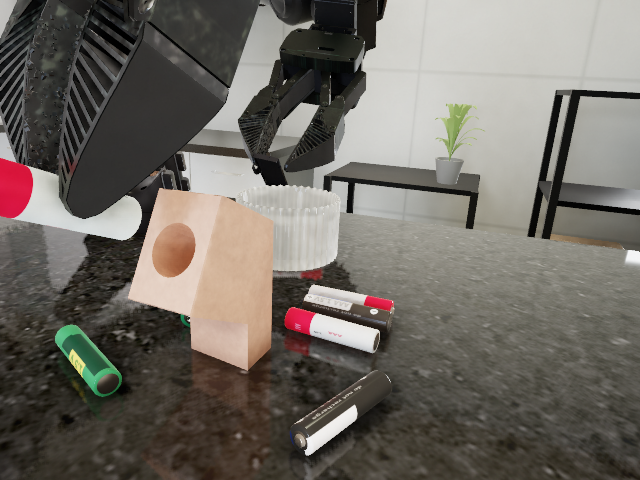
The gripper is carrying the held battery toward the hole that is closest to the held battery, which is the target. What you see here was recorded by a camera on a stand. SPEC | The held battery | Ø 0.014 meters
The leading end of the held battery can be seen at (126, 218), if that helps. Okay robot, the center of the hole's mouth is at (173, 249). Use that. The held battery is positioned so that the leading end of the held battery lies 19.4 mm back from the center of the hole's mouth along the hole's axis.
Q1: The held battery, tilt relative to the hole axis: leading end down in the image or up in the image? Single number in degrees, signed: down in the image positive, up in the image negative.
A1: -4
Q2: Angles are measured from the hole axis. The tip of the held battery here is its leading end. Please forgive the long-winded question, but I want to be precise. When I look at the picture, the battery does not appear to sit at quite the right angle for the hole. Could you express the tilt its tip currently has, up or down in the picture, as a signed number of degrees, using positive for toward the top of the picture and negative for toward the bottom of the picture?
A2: +4°
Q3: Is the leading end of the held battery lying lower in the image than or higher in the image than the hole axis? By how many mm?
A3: 5.1 mm higher
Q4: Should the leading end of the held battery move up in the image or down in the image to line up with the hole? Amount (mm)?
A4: 5.1 mm down
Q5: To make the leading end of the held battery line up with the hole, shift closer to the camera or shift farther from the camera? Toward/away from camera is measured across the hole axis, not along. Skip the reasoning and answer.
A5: Closer
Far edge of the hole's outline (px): (154, 243)
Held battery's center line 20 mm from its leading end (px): (68, 204)
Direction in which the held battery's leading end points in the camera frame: [0.46, 0.16, 0.87]
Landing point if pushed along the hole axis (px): (169, 233)
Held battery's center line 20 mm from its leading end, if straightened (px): (70, 199)
